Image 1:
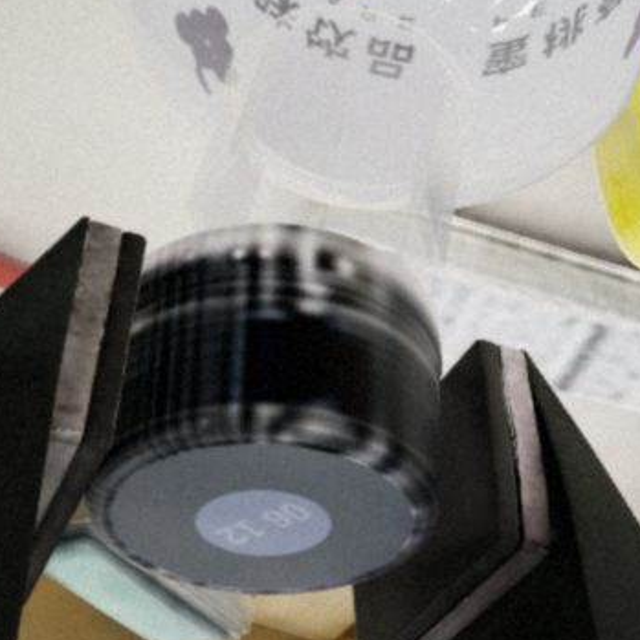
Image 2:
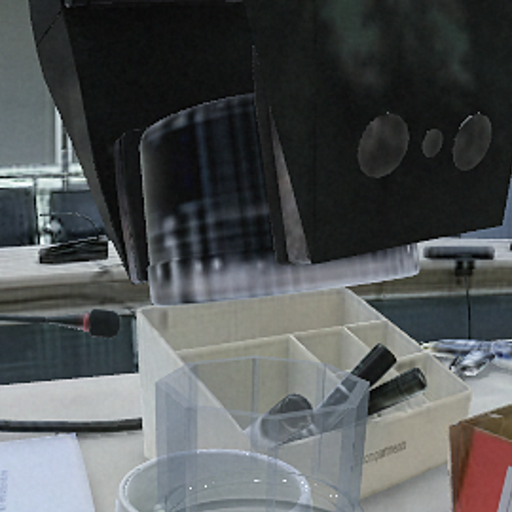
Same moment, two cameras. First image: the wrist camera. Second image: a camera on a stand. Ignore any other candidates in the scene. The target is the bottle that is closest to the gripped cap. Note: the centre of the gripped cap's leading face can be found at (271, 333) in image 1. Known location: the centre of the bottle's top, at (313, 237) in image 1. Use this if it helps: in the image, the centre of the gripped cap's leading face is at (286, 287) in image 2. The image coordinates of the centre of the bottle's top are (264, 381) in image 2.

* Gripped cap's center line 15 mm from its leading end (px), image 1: (265, 470)
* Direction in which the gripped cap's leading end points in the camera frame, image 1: [-0.01, -0.78, 0.62]
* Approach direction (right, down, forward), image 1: [0.17, -0.76, 0.63]
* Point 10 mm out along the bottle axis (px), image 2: (266, 300)
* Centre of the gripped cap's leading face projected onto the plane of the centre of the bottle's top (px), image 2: (284, 380)
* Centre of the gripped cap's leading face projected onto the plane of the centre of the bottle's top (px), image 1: (296, 246)

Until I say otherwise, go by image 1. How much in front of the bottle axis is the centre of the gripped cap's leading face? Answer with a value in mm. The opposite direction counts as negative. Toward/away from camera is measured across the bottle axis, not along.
-1.9

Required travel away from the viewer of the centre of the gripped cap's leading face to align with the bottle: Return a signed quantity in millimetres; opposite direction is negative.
-1.9

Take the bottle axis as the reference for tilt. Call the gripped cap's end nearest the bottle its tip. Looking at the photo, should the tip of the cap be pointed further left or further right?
It should be pointed further right.

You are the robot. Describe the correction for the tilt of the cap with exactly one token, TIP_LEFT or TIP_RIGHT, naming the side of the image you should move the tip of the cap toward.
TIP_RIGHT

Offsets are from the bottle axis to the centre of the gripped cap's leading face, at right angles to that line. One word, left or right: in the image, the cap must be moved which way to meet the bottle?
right

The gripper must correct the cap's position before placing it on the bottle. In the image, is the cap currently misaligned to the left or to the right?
To the left

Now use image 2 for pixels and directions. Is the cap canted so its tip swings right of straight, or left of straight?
Right
